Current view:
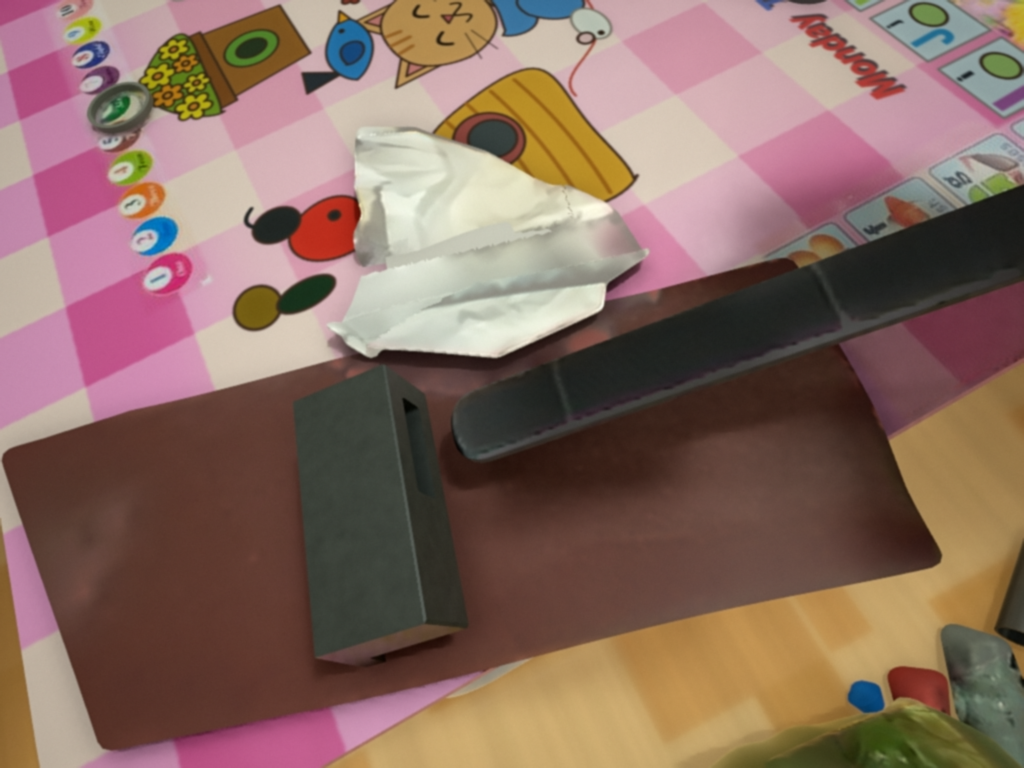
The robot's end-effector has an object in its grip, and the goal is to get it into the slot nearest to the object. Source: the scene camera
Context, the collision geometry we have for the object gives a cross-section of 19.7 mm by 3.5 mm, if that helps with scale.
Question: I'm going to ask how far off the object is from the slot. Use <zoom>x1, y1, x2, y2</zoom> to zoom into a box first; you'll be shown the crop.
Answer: <zoom>360, 180, 770, 590</zoom>
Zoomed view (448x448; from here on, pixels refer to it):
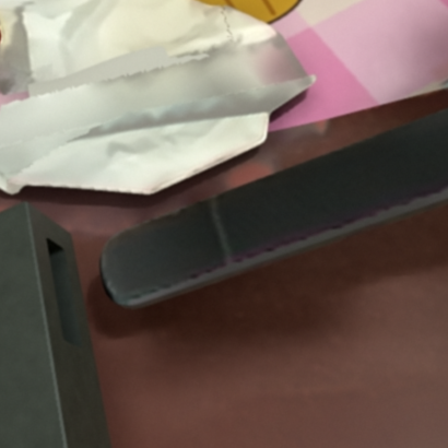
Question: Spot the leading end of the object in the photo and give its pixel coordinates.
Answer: (103, 277)
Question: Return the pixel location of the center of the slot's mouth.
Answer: (64, 291)
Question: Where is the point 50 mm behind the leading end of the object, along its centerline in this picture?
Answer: (297, 208)
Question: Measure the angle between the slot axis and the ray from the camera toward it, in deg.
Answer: 67°
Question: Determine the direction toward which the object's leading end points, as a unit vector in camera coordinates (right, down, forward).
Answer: [-0.89, 0.33, 0.30]
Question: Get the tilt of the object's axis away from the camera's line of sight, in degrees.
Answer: 66°
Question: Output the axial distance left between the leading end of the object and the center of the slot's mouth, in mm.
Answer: 4 mm
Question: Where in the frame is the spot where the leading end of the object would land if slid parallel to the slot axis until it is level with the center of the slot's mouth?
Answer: (89, 283)
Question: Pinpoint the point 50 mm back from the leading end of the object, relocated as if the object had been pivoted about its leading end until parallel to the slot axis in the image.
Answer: (297, 203)
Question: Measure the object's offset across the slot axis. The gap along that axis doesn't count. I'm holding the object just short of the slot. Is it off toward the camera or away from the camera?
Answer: It's off away from the camera.
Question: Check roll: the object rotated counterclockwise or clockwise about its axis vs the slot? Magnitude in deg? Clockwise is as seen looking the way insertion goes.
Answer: counterclockwise, 2°
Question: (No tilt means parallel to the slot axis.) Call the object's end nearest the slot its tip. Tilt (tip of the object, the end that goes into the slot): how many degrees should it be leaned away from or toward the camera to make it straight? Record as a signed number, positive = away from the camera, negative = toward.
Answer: -4°
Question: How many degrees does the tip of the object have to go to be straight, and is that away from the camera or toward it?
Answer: 4°, toward the camera
